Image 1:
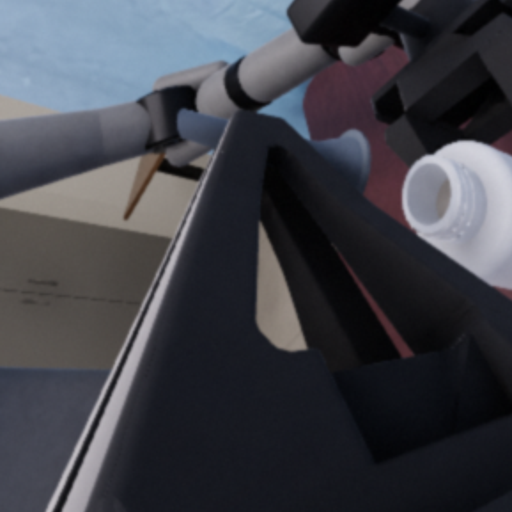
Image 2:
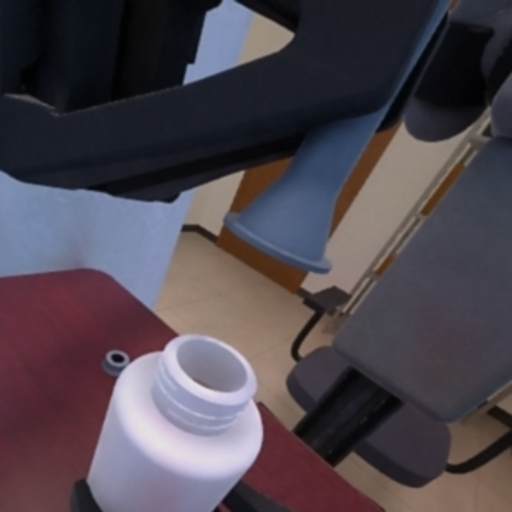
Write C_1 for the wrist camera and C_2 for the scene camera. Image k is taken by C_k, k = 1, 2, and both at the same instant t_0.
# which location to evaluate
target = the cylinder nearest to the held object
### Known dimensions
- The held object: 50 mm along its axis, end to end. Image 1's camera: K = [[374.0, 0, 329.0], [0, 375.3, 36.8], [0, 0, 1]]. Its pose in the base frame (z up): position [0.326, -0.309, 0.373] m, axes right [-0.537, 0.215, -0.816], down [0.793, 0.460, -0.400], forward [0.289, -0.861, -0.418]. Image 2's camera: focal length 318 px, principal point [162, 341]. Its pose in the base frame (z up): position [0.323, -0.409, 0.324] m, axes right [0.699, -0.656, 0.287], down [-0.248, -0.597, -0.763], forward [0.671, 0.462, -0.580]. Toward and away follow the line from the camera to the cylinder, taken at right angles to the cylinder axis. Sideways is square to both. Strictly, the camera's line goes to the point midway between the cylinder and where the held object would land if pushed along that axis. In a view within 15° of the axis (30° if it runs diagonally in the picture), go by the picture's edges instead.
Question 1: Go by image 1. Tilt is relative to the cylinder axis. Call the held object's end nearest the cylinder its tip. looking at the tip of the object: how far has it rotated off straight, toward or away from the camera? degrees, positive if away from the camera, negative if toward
-4°
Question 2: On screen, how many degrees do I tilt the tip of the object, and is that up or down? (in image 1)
2°, down
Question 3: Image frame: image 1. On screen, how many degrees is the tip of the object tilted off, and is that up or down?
2°, up
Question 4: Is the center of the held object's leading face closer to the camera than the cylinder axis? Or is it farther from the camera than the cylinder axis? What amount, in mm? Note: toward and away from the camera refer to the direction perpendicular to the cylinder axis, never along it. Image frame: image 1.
Farther, 0.2 mm
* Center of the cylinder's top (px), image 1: [427, 193]
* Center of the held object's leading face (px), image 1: [347, 169]
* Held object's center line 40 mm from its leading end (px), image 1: [213, 131]
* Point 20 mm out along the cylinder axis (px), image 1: [380, 177]
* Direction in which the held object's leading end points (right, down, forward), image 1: [0.86, 0.36, 0.37]
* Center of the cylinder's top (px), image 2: [212, 363]
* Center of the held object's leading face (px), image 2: [275, 243]
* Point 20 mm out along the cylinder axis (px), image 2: [247, 296]
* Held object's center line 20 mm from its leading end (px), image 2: [343, 128]
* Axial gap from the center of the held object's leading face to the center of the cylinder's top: 32.1 mm
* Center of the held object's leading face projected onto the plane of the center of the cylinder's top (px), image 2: [213, 362]
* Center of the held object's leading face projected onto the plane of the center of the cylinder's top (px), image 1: [426, 194]
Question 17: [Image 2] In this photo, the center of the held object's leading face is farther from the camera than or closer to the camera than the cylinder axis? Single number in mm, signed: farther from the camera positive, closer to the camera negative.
0.6
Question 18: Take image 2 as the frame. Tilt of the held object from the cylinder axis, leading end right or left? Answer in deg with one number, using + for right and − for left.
-3
